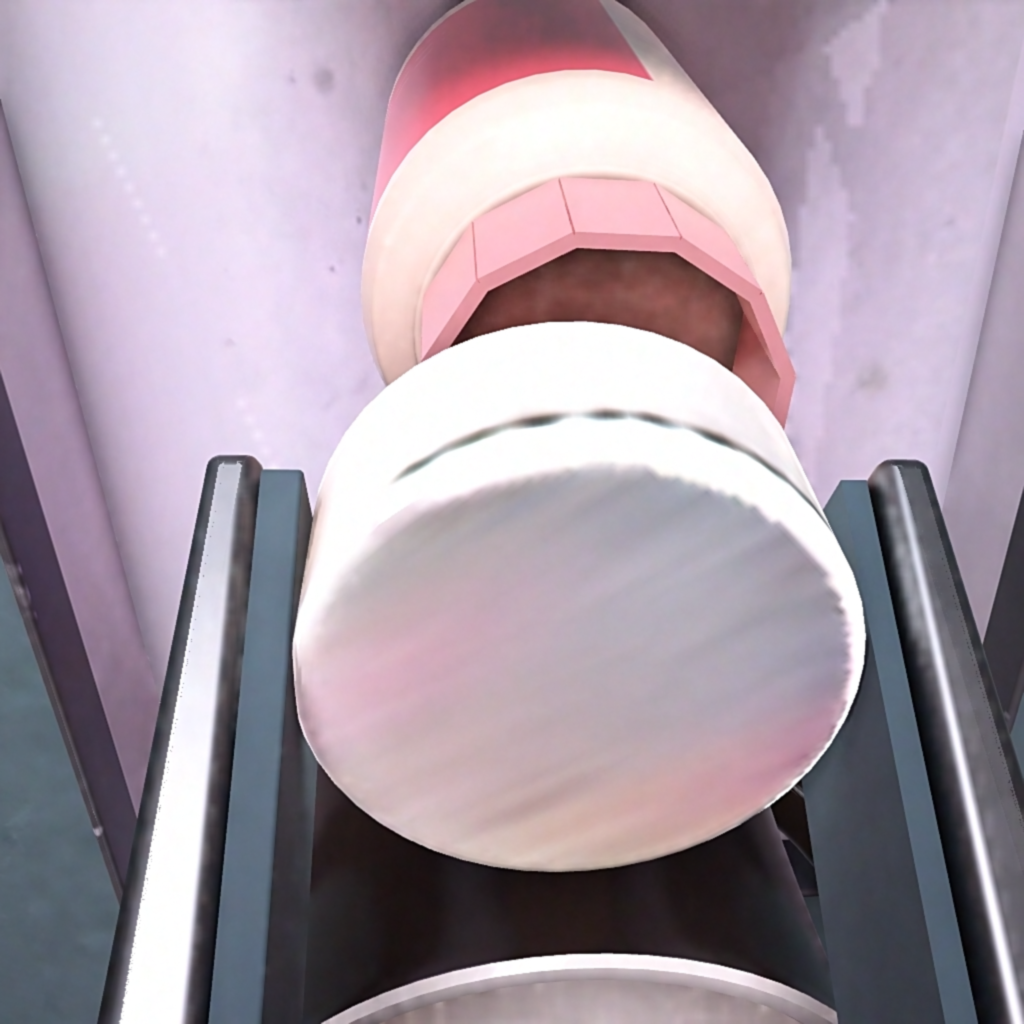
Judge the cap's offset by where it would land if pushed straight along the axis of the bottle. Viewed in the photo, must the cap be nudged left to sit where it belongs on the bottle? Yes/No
No
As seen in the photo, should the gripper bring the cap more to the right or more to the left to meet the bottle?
It should bring it more to the right.
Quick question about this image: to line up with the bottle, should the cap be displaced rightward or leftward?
It should be displaced rightward.
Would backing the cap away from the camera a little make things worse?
Yes
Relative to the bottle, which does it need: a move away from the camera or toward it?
toward
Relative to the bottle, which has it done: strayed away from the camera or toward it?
away
